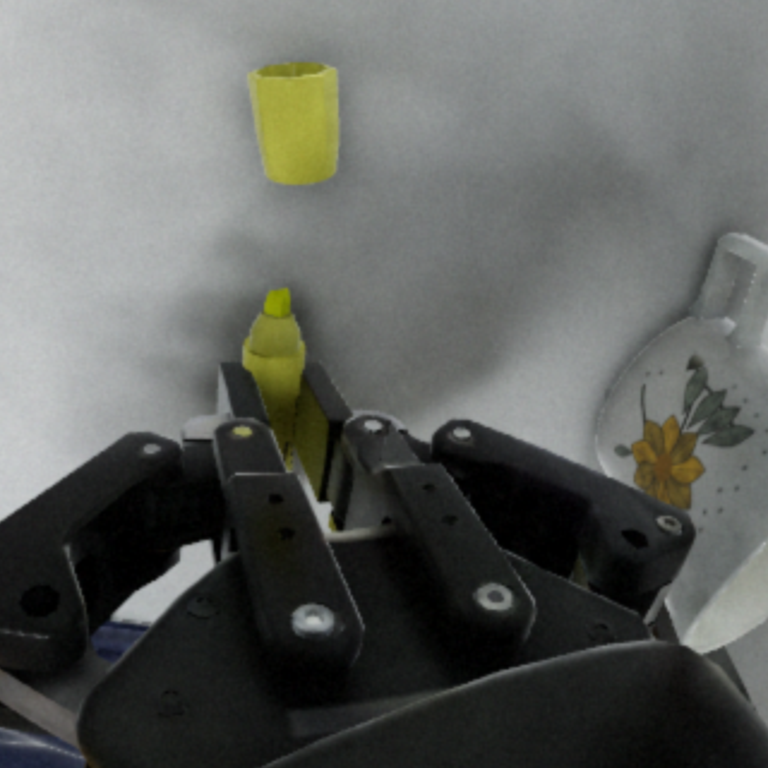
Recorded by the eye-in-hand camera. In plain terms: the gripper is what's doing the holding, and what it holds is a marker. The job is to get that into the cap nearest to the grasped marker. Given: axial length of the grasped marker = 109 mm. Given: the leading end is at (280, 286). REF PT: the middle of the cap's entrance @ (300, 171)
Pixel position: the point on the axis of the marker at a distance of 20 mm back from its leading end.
(275, 359)

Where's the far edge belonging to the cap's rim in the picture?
(299, 161)

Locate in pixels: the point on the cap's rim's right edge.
(333, 169)

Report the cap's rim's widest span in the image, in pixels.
65

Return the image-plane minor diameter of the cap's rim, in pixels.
23

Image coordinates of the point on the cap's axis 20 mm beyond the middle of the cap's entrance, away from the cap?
(305, 251)

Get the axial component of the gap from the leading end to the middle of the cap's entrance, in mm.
29

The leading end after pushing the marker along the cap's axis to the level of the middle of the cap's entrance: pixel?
(271, 174)

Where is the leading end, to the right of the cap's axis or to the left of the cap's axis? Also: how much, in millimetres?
7 mm left

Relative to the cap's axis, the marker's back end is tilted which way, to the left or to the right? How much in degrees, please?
7 degrees left

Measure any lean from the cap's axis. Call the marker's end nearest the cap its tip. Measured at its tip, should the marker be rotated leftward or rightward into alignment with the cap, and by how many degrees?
Leftward, 7°

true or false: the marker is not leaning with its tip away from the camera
false

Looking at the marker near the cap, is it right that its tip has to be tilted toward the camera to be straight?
Yes

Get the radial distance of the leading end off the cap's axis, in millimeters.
7
